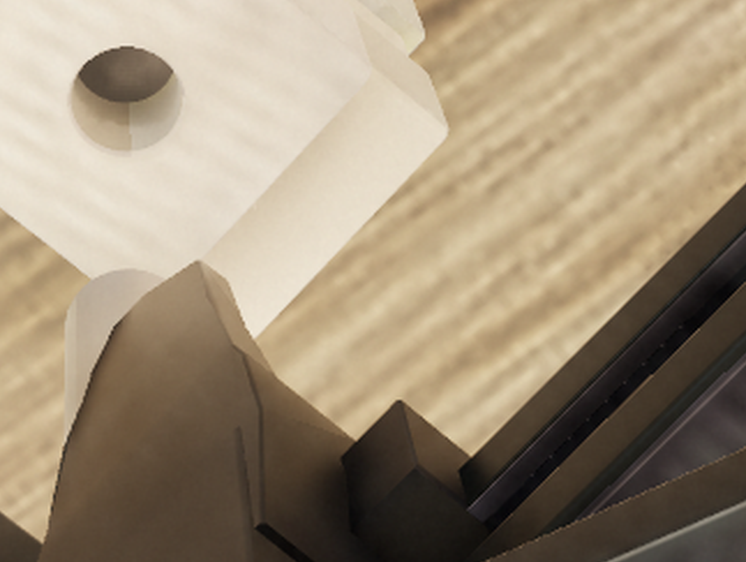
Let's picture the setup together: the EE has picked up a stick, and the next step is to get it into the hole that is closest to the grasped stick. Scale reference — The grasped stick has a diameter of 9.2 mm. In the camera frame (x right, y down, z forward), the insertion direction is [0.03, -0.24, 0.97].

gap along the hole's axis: 33 mm
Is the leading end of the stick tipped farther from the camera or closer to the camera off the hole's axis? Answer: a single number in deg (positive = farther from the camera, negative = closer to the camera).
0
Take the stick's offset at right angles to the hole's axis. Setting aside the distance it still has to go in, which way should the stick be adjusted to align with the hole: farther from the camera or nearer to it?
Nearer
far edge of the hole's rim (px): (127,156)
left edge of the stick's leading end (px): (65,326)
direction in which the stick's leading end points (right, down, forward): [0.02, -0.24, 0.97]
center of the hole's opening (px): (126,102)
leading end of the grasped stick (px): (128,325)
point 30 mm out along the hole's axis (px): (129,248)
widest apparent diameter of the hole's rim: 114 px
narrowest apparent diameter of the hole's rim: 106 px
